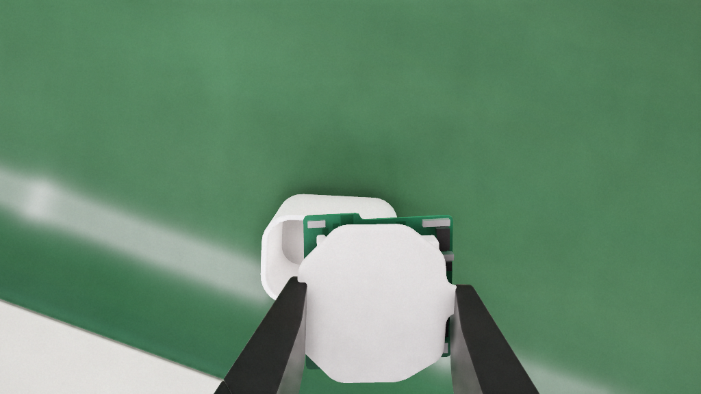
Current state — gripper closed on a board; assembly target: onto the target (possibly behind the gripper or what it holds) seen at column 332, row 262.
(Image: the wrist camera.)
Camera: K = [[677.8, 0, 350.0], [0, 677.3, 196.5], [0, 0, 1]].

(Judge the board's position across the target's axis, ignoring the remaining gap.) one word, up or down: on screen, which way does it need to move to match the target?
down

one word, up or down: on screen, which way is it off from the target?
up

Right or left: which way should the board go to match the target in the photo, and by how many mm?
Left, 12 mm

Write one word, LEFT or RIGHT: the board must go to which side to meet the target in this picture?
LEFT
